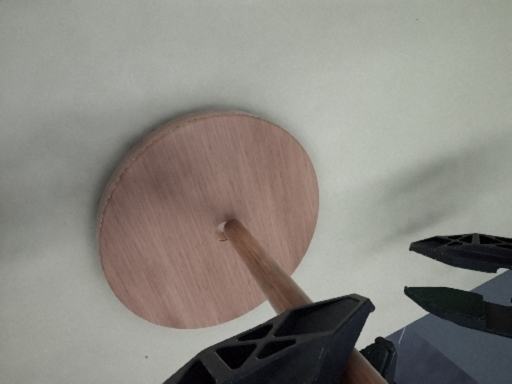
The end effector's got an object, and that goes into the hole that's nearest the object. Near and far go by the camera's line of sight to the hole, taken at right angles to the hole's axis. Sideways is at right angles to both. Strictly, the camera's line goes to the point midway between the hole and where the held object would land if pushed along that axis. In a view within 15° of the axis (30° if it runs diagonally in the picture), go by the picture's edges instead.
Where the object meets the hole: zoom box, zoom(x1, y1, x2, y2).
zoom(180, 180, 280, 280)
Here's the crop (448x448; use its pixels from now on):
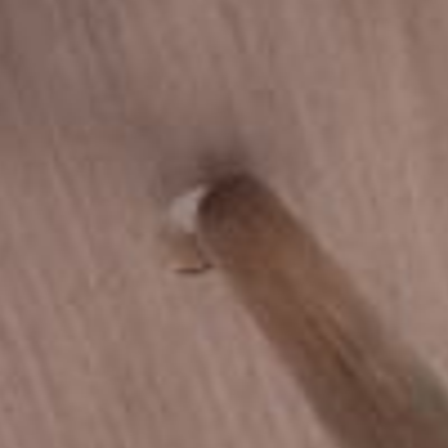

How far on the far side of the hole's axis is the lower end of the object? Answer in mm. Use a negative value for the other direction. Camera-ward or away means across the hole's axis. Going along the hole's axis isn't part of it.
-0.2

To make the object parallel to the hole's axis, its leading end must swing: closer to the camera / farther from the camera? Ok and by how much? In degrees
closer, 19.8 degrees

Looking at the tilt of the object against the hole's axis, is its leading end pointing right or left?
right

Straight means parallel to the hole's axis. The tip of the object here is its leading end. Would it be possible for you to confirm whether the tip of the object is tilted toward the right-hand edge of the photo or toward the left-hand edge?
It is tilted toward the right-hand edge.
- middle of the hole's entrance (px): (202, 231)
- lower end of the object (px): (237, 216)
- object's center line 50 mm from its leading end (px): (319, 325)
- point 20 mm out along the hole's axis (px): (264, 299)
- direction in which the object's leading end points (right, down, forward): [-0.24, -0.14, 0.96]
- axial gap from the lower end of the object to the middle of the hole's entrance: 3.5 mm
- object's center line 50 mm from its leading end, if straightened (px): (422, 407)
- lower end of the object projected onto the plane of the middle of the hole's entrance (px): (226, 205)
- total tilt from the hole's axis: 19.9 degrees
